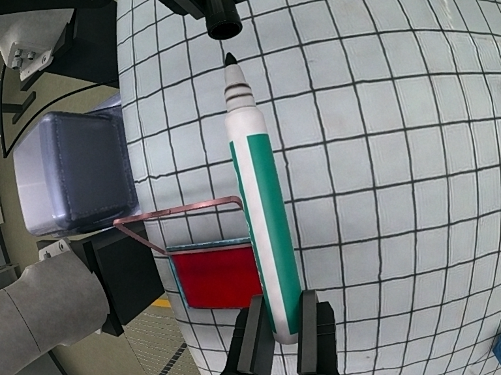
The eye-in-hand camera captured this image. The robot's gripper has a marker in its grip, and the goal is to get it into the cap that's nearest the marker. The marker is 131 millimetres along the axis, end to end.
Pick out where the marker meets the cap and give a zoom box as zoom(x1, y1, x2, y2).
zoom(150, 0, 270, 120)
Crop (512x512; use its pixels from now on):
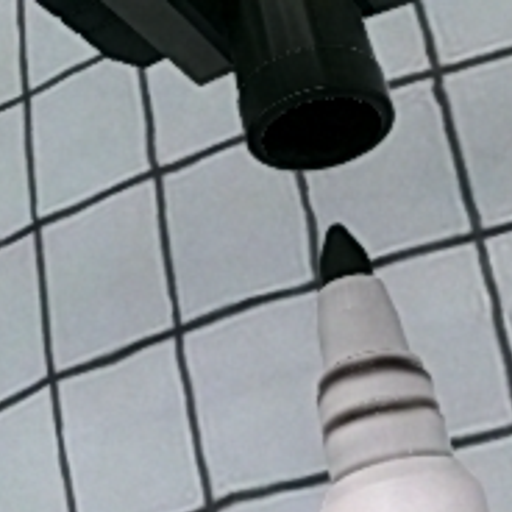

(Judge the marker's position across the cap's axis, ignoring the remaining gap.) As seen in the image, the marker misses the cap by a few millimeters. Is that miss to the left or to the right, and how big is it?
To the left, 1.0 mm

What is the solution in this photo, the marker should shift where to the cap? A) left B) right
B

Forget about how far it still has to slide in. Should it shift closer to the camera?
Yes

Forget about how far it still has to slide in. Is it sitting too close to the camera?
No

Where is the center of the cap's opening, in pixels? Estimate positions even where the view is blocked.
(322, 133)

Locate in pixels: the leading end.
(335, 226)

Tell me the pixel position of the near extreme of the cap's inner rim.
(314, 101)

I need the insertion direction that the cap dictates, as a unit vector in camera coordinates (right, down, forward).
[-0.23, -0.97, -0.06]

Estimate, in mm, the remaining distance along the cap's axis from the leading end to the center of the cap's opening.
11.4 mm

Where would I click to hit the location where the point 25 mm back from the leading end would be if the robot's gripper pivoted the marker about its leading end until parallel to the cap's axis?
(388, 442)

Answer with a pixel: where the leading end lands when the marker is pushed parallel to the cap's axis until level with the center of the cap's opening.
(313, 141)
